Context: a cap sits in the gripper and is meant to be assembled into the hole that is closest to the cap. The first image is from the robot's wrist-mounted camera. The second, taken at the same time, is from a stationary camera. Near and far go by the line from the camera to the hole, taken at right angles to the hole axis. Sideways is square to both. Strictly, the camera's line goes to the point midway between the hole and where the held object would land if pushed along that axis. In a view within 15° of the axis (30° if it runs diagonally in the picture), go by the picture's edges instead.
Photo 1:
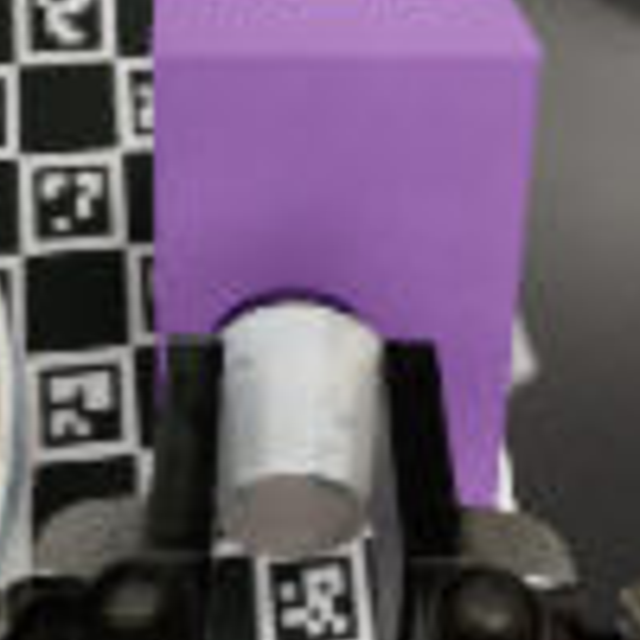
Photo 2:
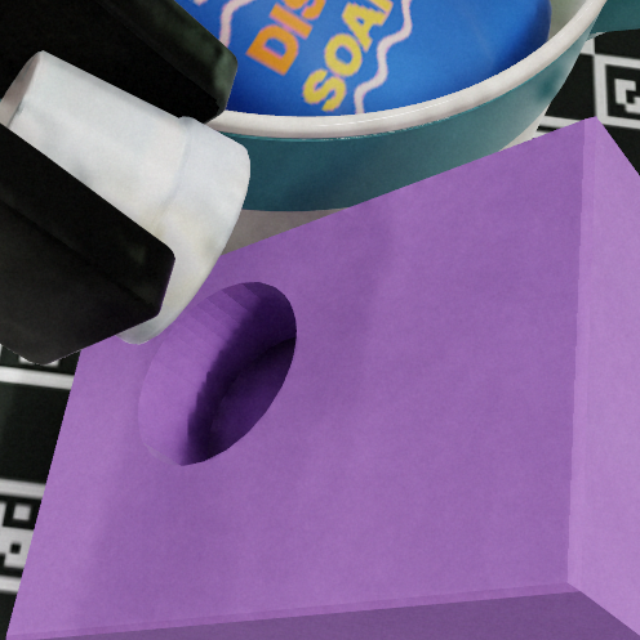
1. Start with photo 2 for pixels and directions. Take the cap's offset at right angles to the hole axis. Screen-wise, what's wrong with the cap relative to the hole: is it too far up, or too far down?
It's too far up on the screen.
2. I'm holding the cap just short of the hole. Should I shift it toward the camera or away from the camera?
I should shift it away from the camera.
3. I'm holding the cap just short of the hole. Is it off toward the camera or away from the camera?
It's off toward the camera.
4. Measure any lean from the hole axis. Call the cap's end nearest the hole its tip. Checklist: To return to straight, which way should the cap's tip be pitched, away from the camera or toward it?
The tip should be pitched 15° away from the camera.
